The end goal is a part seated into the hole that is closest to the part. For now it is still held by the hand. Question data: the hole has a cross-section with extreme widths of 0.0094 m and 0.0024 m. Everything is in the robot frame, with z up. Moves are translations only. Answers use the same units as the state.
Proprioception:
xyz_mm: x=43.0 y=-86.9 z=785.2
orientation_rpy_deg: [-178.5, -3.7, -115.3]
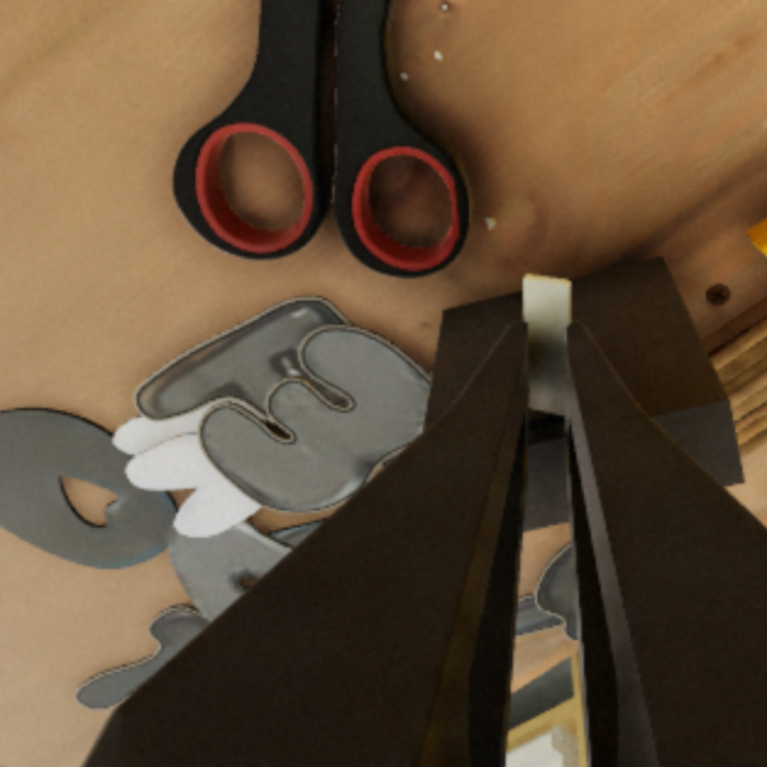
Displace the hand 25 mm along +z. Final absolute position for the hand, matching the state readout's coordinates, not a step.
x=43.0 y=-86.9 z=810.2
